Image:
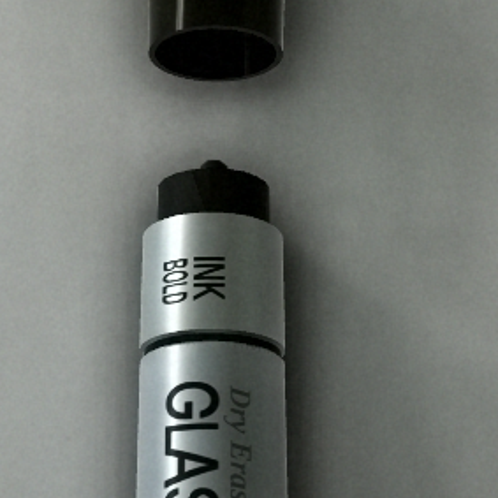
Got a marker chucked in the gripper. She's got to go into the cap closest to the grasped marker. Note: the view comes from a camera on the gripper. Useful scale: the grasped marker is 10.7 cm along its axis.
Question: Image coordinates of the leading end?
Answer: (213, 160)
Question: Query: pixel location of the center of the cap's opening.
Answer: (215, 54)
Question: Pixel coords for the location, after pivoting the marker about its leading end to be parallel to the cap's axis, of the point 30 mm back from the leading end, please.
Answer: (212, 419)
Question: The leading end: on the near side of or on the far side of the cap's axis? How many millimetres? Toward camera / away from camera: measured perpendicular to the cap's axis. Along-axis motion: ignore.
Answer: far side, 5 mm
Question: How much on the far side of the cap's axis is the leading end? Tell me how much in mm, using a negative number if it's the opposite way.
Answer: 5
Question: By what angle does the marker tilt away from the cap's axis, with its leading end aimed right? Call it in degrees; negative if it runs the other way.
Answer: 0
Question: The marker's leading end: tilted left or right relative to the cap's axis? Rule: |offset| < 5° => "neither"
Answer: neither
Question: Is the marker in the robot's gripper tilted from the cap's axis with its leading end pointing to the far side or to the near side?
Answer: far side
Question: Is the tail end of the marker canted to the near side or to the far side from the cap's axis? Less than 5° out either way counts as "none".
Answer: none
